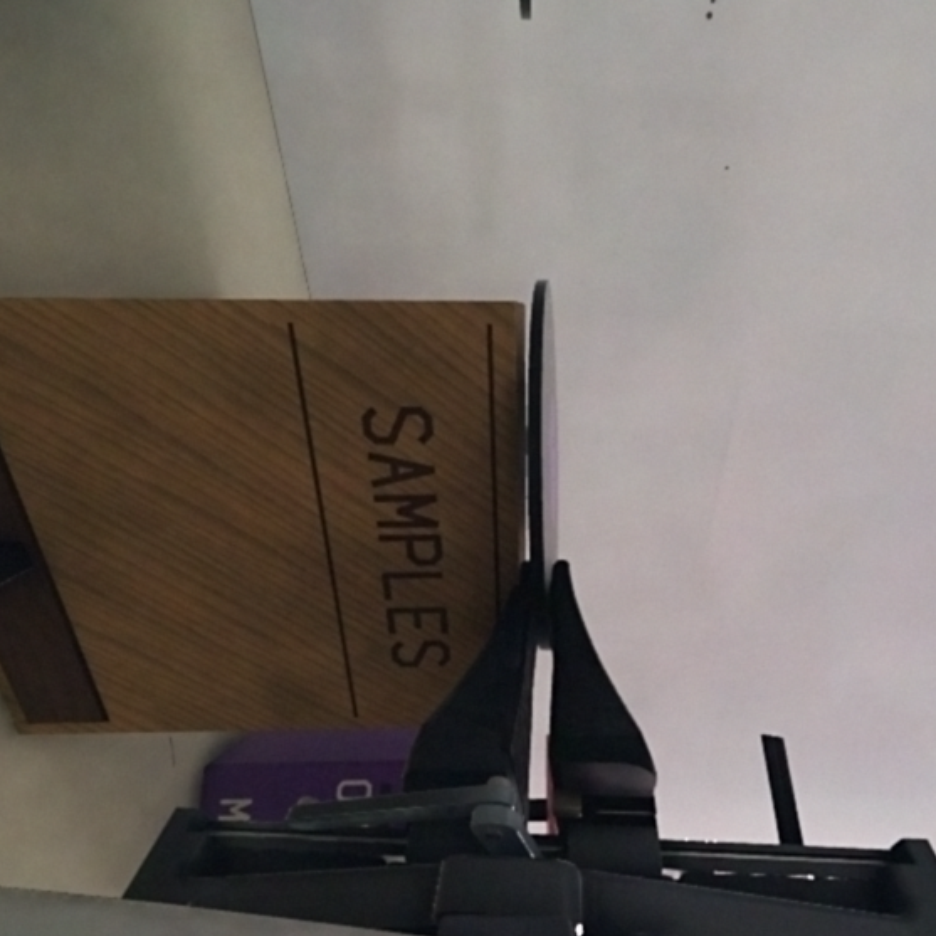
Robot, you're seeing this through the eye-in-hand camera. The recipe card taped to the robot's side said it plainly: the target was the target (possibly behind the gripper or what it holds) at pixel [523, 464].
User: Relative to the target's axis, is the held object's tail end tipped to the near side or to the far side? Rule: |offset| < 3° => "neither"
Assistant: near side

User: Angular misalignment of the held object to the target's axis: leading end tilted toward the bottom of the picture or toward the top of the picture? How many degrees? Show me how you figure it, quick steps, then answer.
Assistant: Leading end at (544, 460)
10 mm back along its center line: (566, 460)
If it were straight, that would be at (566, 460)
The difference has a component of 0.2 px toward the top of the picture
At about 2.27 px/mm, that's 0.2 / 2.27 = 0.1 mm
Its tail end leans asin(0.1 / 10) = 1° that way, so its leading end points toward the bottom of the picture
=> down, 1°

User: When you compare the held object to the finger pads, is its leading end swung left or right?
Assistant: left
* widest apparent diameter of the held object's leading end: 371 px
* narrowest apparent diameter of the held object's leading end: 25 px
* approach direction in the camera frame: [-1.00, 0.00, -0.02]
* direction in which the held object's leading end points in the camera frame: [-1.00, 0.01, 0.06]
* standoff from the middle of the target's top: 9.7 mm
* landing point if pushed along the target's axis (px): (522, 460)
